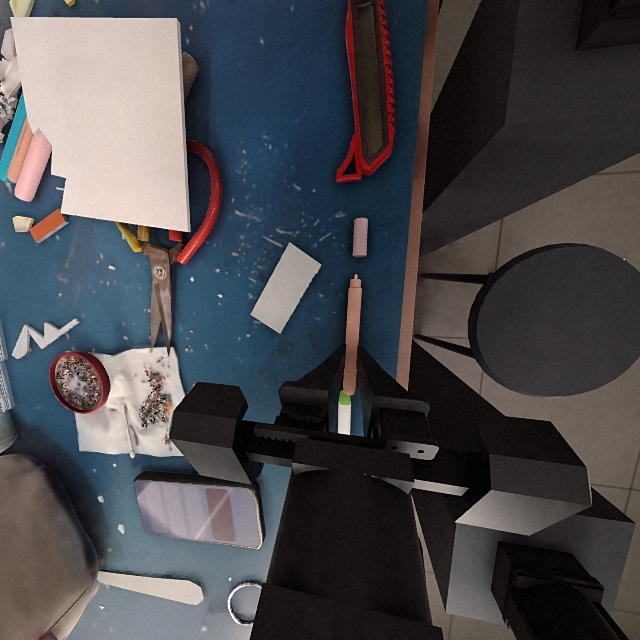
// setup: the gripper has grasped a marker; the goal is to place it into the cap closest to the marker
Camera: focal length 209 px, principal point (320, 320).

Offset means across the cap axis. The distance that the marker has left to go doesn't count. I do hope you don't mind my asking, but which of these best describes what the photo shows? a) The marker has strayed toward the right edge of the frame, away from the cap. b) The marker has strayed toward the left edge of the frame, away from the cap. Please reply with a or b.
b
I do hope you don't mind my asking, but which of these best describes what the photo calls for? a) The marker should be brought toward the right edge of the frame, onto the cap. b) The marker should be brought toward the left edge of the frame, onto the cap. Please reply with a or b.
a
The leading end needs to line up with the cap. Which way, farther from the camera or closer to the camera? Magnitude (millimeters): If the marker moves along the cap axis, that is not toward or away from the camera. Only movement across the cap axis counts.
Hard to tell from this view: somewhere between 6 mm closer and 16 mm farther. A closer look or another angle would help.
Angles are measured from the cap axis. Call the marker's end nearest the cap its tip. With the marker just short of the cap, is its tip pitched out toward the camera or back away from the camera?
Back away from the camera
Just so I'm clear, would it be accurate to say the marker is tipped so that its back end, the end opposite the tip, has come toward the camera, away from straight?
Yes
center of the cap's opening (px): (359, 256)
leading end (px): (356, 274)
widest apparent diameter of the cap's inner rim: 12 px
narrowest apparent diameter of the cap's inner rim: 2 px
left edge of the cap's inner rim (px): (353, 256)
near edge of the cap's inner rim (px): (359, 255)
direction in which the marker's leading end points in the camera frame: [0.05, -1.00, -0.04]
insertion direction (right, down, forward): [0.02, -0.99, -0.15]
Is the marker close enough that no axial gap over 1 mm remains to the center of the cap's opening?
no
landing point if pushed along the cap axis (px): (356, 256)
